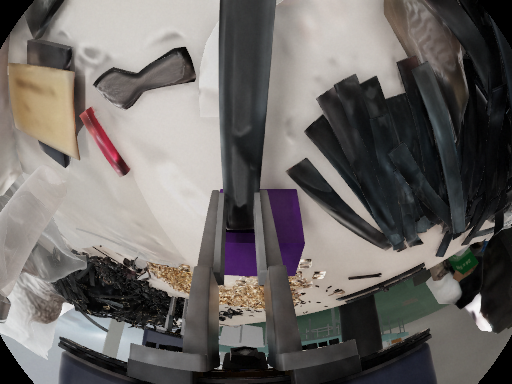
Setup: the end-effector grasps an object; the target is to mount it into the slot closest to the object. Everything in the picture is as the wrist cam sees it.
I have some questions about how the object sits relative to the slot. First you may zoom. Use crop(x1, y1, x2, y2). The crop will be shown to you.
crop(190, 140, 300, 250)
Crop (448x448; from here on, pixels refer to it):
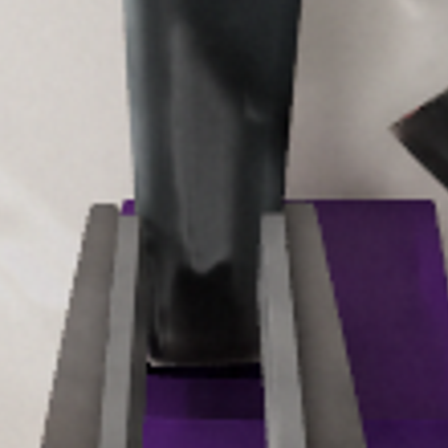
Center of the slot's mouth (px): [208, 366]
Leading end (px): [208, 359]
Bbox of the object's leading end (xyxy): [148, 351, 269, 366]
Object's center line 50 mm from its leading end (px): [210, 129]
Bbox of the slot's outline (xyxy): [141, 353, 275, 379]
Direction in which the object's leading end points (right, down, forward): [-0.06, 0.73, 0.68]
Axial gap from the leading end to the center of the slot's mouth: 1.4 mm
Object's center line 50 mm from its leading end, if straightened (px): [178, 126]
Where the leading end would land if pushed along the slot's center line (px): [209, 363]
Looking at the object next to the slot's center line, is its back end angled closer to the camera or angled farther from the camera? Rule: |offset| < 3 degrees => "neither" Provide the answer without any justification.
neither
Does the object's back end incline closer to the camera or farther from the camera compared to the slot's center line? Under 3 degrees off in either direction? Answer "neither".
neither
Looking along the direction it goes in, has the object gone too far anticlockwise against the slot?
Yes
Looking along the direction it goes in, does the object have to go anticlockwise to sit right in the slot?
No
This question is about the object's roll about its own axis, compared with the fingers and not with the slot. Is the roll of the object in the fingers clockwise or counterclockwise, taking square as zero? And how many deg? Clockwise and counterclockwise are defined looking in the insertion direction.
Counterclockwise, 1.8 degrees
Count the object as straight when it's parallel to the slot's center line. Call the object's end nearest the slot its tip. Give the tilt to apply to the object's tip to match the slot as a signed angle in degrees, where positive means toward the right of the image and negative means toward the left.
+4.8°
